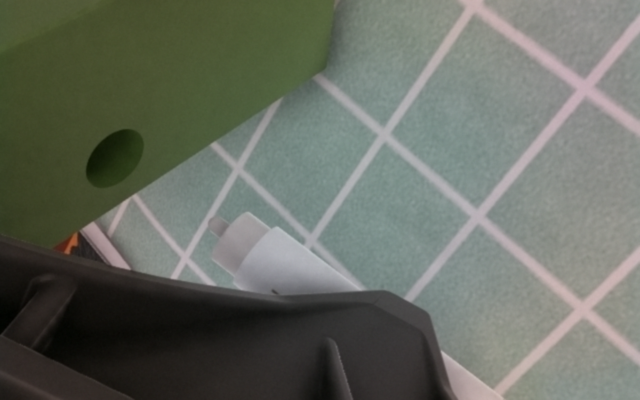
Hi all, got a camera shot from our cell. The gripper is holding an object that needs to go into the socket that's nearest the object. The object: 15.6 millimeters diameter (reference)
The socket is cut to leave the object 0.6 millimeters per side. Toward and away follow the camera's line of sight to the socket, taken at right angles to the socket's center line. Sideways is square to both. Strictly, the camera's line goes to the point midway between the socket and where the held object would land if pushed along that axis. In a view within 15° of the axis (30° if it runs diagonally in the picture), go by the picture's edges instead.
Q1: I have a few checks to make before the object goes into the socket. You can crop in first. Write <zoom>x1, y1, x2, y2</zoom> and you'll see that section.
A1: <zoom>40, 20, 420, 400</zoom>
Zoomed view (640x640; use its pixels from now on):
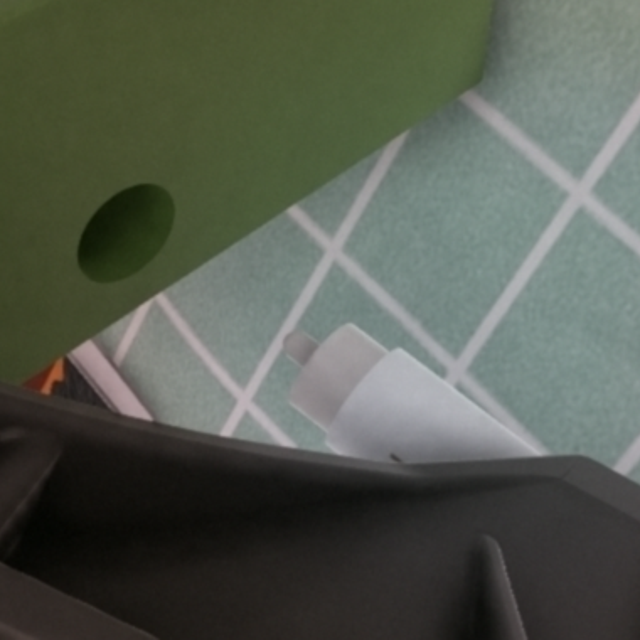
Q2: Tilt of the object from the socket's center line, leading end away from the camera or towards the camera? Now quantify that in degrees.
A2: 12.1° towards
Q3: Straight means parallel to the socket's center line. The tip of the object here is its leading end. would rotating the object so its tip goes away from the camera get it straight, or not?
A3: yes
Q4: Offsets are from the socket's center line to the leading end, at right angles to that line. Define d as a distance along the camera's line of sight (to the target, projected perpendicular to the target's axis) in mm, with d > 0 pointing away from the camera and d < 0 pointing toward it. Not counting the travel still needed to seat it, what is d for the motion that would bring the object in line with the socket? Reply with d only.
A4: 1.9
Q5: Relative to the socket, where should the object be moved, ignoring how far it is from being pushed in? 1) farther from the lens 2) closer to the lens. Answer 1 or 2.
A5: 1
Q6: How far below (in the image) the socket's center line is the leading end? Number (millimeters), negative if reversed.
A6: -2.9
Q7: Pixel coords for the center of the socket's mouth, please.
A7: (127, 234)
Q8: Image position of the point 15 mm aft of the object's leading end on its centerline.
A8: (374, 404)
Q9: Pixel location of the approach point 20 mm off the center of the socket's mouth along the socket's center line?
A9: (220, 311)
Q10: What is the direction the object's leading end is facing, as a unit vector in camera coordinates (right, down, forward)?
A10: [-0.79, -0.58, 0.17]
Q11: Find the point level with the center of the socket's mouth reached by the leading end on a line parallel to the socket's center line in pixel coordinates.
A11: (135, 213)
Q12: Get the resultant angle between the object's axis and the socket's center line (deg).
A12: 12.2
